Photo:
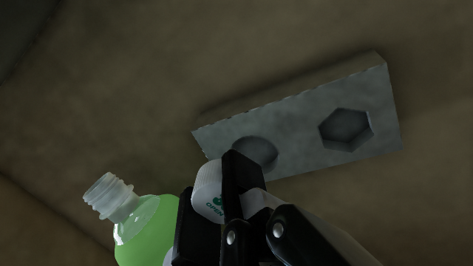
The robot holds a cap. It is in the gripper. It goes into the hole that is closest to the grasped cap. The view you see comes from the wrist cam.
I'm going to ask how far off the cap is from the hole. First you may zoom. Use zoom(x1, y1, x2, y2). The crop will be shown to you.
zoom(170, 100, 320, 250)
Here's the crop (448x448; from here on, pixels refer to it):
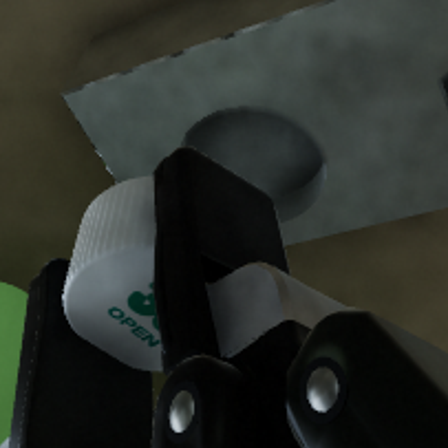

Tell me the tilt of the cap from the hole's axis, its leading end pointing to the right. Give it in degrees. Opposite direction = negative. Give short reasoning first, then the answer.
Leading end at [166, 242]
10 mm back along its center line: [160, 286]
If it were straight, that would be at [154, 284]
The difference has a component of 6.1 px to the right
At about 6.18 px/mm, that's 6.1 / 6.18 = 1.0 mm
Its tail end leans asin(1.0 / 10) = 6° that way, so its leading end points to the left
Final answer: -6

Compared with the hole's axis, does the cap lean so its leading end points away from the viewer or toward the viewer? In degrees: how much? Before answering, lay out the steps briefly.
If it were straight, the cap would be seen about 45° from end-on
It's seen about 45° from end-on
Its tail end leans 45 - 45 = 0°
Final answer: 0°

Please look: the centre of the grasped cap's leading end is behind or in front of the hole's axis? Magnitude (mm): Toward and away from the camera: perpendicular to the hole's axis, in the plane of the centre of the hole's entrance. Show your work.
Leading end at [166, 242], hole at [250, 169]
Gap along the axis ≈ 32.3 mm
Pushed straight in, it lands at [197, 134]
Its miss has a component of 21.6 px toward the viewer
Scale that way ≈ 3.83 px/mm
Offset = 21.6 / 3.83 = 5.6 mm
Final answer: 5.6 mm in front
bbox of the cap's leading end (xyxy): [80, 174, 254, 301]
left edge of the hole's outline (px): [177, 152]
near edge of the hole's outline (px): [265, 109]
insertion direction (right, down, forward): [0.16, -0.53, 0.83]
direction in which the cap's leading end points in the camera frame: [0.07, -0.56, 0.82]
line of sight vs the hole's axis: 38°
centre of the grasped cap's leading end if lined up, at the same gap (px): [230, 281]
